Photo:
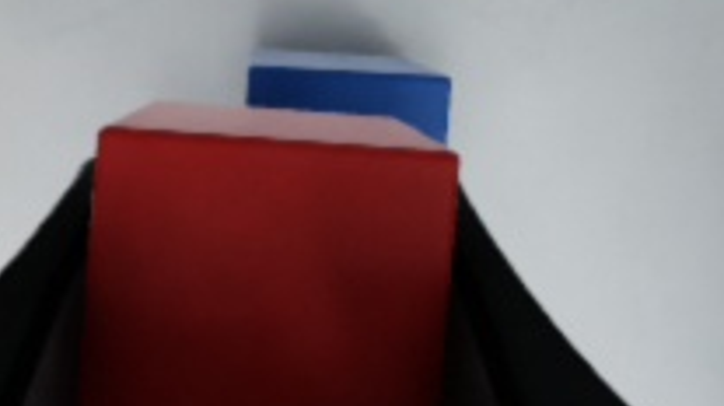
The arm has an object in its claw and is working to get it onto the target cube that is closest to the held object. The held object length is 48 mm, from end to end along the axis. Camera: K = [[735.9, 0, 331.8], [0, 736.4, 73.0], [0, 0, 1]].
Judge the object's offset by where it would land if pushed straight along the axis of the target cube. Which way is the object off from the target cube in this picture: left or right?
left
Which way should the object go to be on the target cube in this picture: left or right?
right
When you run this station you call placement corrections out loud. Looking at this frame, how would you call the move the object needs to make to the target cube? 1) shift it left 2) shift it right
2
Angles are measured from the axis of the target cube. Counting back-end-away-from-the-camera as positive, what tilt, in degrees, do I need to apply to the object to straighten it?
4 degrees
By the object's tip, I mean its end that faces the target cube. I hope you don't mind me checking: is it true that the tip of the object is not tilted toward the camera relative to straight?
Yes
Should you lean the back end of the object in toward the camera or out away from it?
away
